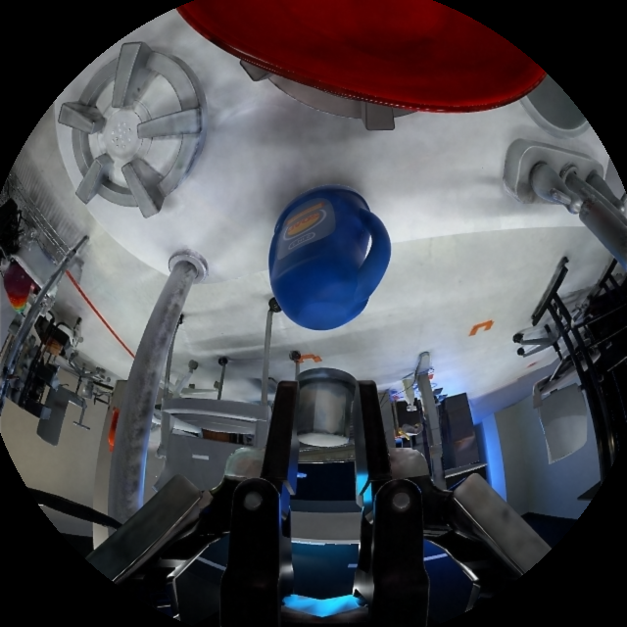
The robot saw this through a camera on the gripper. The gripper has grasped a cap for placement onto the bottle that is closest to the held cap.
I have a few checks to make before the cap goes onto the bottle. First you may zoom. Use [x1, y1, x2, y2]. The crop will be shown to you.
[190, 250, 420, 480]
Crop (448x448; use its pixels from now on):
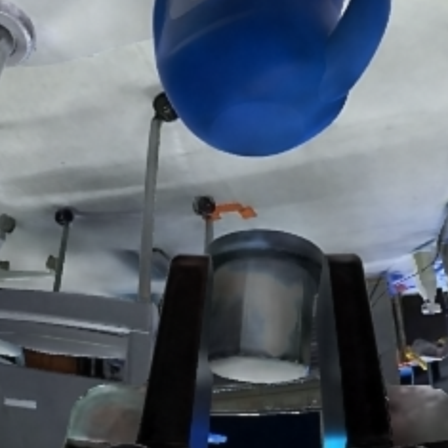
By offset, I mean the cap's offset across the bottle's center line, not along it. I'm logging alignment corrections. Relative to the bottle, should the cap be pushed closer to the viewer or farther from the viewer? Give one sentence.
It should be pushed closer to the viewer.
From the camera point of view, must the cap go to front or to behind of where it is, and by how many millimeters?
To front, 1.6 mm
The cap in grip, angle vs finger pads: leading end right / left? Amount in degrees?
right, 4°
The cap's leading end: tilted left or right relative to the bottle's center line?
right
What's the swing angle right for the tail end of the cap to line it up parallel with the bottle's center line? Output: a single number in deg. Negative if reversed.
5
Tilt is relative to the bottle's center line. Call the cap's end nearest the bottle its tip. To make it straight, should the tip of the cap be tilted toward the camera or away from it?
The tip should be tilted 10° toward the camera.
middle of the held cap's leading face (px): (264, 262)
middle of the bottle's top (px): (258, 131)
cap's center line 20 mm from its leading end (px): (257, 352)
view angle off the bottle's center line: 53°
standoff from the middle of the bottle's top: 33.1 mm
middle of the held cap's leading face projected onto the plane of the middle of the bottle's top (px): (259, 135)
